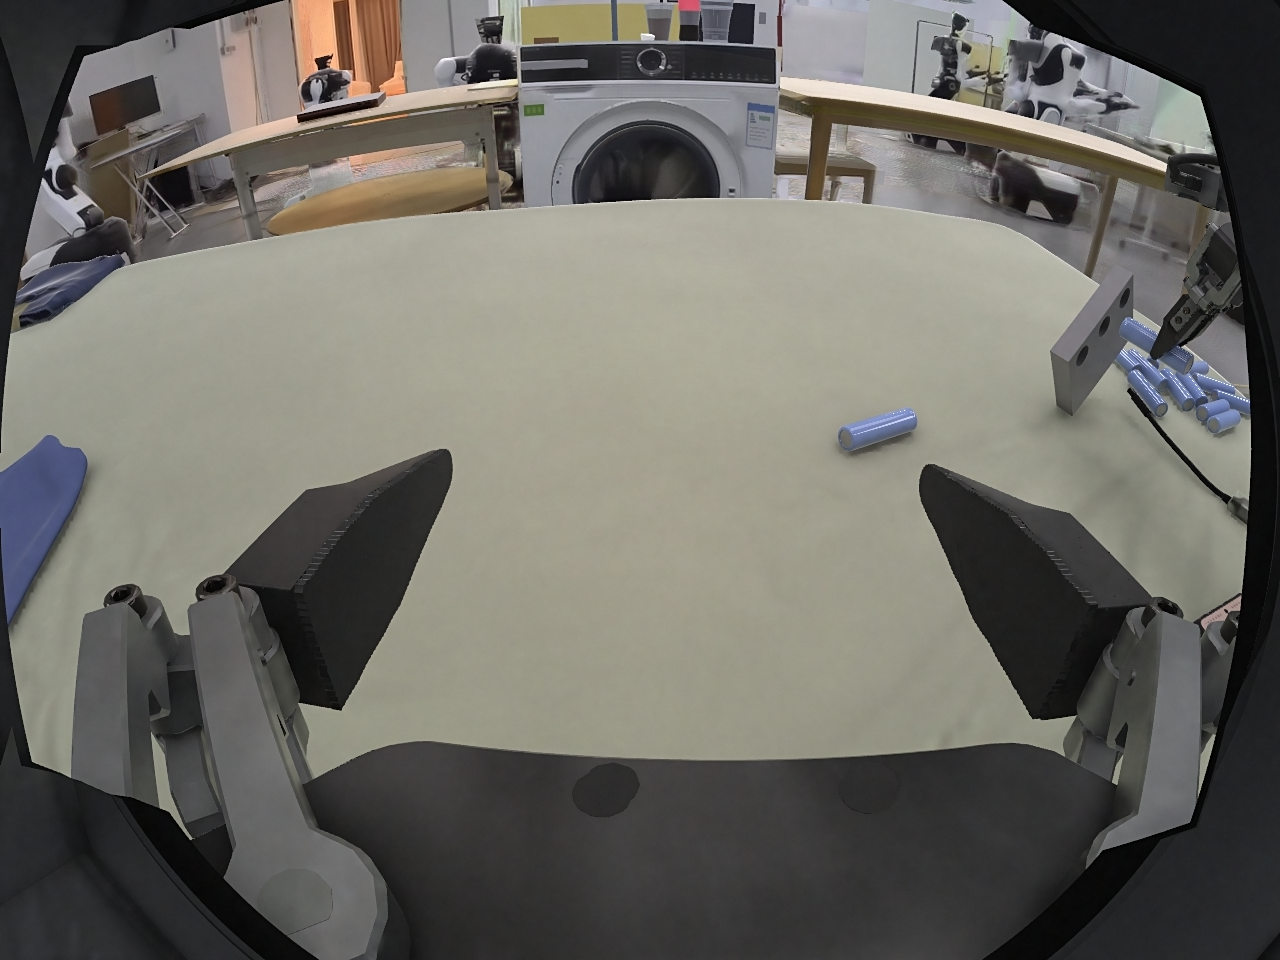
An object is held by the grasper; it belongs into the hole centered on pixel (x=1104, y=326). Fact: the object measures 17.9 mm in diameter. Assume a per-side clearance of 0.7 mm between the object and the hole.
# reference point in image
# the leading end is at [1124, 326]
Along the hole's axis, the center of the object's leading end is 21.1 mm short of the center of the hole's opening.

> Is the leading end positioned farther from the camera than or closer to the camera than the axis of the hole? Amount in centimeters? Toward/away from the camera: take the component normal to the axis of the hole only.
Can't tell exactly from this view: probably between 2.20 cm closer and 1.10 cm closer. A closer look or another angle would help.
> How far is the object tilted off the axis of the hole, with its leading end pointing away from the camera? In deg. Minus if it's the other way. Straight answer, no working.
7.3
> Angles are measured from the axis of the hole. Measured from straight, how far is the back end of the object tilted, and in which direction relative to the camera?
7.3°, toward the camera
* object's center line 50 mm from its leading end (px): [1173, 356]
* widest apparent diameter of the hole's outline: 23 px
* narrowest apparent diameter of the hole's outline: 7 px
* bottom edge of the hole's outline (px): [1099, 336]
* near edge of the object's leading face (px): [1120, 324]
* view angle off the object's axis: 65.3°
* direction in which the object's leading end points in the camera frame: [-0.34, -0.56, 0.75]
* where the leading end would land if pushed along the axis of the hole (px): [1103, 314]
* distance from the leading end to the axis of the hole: 1.66 cm
